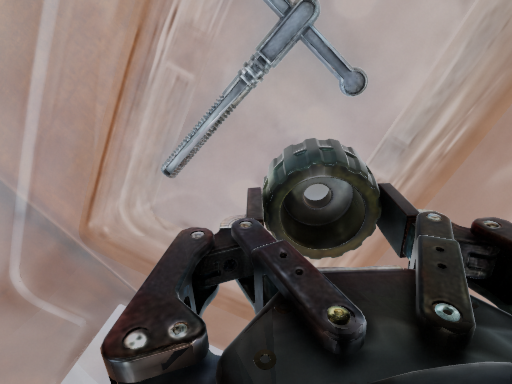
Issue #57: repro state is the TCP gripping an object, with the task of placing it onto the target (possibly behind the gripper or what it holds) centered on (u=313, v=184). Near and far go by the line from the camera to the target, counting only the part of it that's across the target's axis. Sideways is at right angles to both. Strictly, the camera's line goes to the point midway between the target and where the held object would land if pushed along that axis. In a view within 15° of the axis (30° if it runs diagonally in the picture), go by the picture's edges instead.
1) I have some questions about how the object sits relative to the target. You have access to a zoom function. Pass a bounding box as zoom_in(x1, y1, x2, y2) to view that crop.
zoom_in(210, 100, 390, 280)
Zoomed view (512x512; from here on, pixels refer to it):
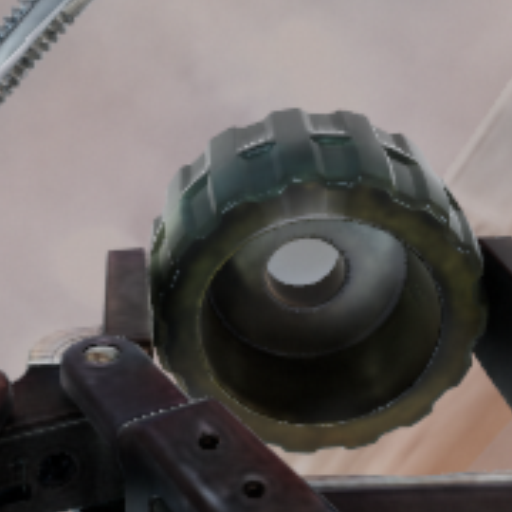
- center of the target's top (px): (295, 239)
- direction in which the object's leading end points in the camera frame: [0.06, -0.47, 0.88]
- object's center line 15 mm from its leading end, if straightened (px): (310, 280)
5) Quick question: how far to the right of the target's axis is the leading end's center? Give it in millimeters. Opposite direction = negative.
0.3
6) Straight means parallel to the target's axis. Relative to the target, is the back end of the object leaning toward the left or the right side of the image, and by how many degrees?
Toward the left side, 2 degrees
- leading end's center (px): (300, 250)
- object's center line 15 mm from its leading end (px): (308, 287)
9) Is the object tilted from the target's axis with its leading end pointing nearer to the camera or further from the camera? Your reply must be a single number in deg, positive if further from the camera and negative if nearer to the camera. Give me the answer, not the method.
-5
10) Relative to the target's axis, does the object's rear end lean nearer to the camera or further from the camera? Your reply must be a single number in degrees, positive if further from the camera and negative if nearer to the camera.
5
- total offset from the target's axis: 0.3 mm
